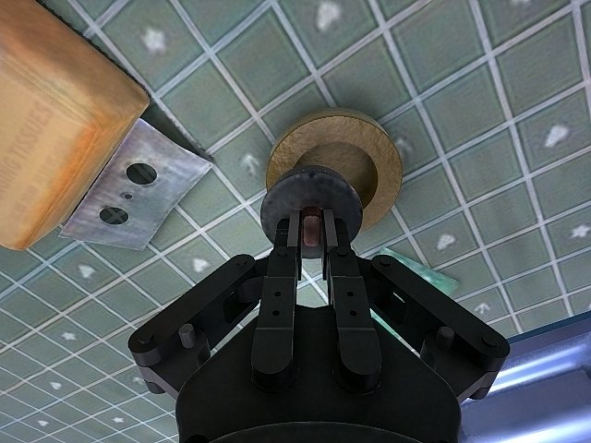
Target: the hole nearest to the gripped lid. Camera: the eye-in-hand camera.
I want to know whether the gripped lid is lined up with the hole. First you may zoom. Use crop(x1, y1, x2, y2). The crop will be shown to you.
crop(140, 70, 410, 340)
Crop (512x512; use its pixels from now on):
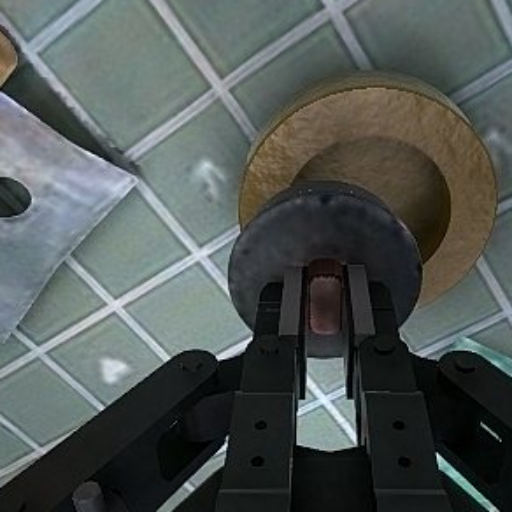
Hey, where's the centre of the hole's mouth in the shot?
(366, 216)
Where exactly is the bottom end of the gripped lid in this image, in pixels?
(323, 256)
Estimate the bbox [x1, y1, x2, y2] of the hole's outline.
[283, 135, 451, 286]
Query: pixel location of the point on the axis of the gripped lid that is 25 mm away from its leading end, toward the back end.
(325, 297)
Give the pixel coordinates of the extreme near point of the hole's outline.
(359, 136)
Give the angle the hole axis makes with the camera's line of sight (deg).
26.7°
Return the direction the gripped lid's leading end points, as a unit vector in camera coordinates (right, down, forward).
[0.02, -0.54, 0.84]
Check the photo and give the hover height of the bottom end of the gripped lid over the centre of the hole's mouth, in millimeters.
27 mm
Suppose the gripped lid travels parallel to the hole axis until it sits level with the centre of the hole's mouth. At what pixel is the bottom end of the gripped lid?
(321, 219)
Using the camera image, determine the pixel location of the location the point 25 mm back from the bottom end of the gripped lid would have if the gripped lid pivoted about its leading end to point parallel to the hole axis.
(325, 297)
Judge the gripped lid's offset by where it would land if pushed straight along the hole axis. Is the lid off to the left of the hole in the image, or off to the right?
It's off to the left.
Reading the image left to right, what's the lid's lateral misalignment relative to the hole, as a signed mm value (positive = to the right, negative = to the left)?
-17 mm
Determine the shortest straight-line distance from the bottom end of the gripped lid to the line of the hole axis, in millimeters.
17 mm
